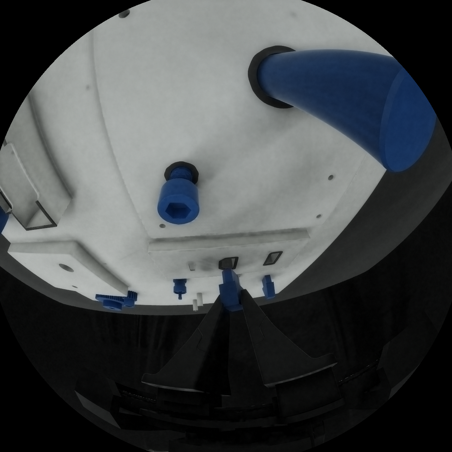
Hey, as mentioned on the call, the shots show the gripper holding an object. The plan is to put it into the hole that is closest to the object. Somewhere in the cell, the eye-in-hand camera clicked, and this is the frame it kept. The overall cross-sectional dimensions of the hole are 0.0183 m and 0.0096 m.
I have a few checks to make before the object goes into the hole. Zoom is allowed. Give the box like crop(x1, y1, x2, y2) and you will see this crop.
crop(190, 230, 290, 330)
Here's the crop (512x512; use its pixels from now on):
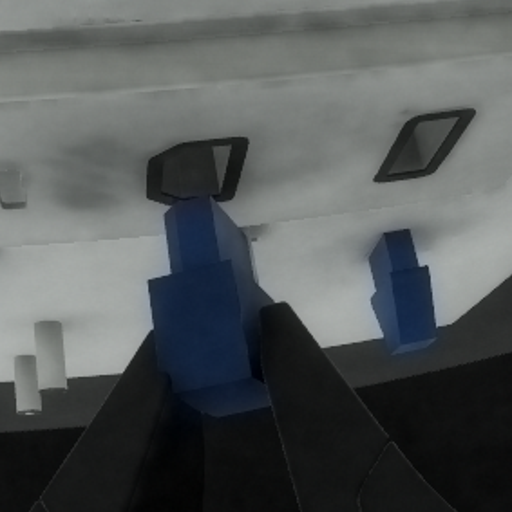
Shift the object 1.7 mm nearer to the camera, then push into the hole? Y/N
No. Tilt the object's tail end 3 degrees further from the camera, pivoting on its leading end. Twist it 22 degrees clockwise, as seen from its tail end. Then make that move, and guide it straight in.
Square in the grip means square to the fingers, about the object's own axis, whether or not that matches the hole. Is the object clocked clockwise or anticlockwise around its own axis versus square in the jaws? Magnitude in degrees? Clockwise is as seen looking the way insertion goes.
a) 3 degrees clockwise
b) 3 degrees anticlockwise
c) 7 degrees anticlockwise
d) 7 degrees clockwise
c
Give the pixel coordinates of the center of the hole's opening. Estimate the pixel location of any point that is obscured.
(194, 175)
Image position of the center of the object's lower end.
(203, 222)
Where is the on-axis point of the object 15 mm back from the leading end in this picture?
(218, 316)
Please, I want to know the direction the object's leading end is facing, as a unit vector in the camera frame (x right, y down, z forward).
[-0.13, -0.75, 0.65]
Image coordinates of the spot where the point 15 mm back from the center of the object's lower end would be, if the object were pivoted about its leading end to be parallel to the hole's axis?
(218, 318)
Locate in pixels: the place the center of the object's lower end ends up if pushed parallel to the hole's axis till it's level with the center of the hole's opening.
(197, 180)
